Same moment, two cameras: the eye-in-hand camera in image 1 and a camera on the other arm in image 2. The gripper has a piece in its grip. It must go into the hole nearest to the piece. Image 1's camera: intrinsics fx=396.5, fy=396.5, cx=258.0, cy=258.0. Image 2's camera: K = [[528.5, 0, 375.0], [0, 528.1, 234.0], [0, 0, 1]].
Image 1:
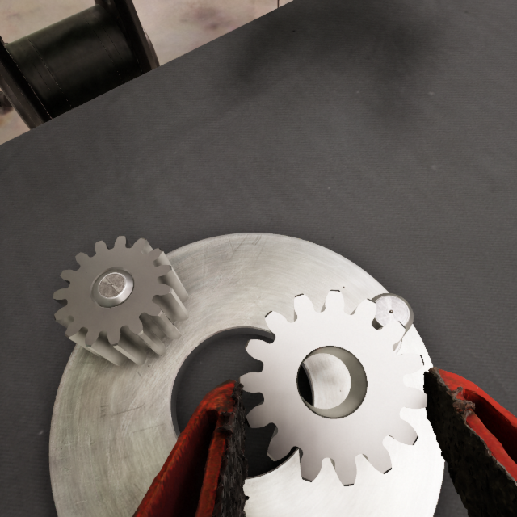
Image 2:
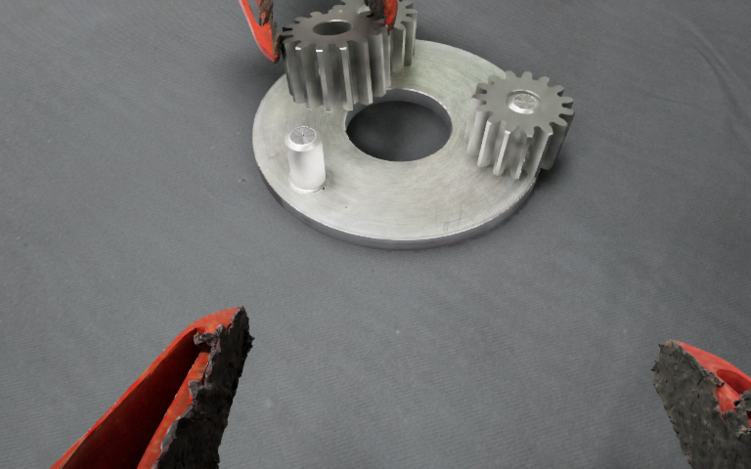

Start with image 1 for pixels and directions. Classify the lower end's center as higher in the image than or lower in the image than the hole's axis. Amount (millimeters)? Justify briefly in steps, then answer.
Lower end at (323, 380), hole at (240, 396)
Gap along the axis ≈ 27.2 mm
Pushed straight in, it lands at (319, 397)
Its miss has a component of 2.7 px down in the image
Scale that way ≈ 2.98 px/mm
Offset = 2.7 / 2.98 = 0.9 mm
Answer: lower, 0.9 mm

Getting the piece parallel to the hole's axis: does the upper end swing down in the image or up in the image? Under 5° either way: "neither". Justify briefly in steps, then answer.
Lower end at (323, 380)
20 mm back along its center line: (329, 381)
If it were straight, that would be at (328, 362)
The difference has a component of 18.0 px down in the image
At about 4.22 px/mm, that's 18.0 / 4.22 = 4.3 mm
Its upper end leans asin(4.3 / 20) = 12° that way, so its lower end points up in the image
Answer: up

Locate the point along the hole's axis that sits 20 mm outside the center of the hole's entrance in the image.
(232, 384)

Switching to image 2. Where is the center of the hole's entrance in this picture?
(398, 122)

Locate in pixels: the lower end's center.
(340, 87)

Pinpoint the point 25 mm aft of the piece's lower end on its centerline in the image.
(332, 28)

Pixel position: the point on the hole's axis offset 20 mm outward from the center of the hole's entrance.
(400, 88)

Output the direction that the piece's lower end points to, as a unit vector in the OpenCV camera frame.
[0.07, 0.74, 0.67]

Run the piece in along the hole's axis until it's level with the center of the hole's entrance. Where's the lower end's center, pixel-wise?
(343, 135)

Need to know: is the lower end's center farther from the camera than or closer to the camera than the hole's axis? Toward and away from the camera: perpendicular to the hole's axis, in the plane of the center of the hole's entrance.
closer

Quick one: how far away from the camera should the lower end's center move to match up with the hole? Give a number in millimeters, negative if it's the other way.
8.7
